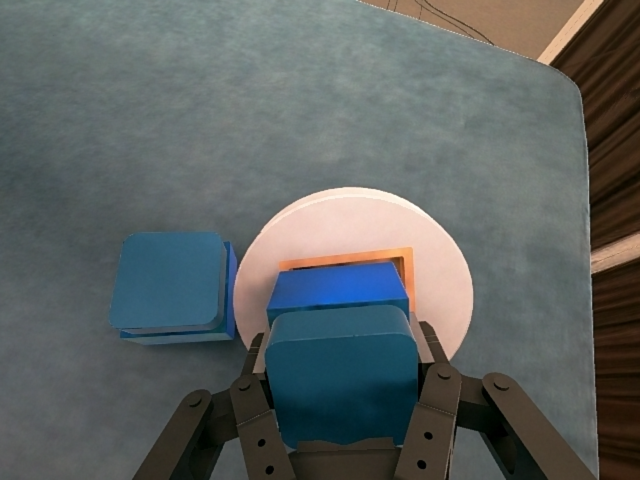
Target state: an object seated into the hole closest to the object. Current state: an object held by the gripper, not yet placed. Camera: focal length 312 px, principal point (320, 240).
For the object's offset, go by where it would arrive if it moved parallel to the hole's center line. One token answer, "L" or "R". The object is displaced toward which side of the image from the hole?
L
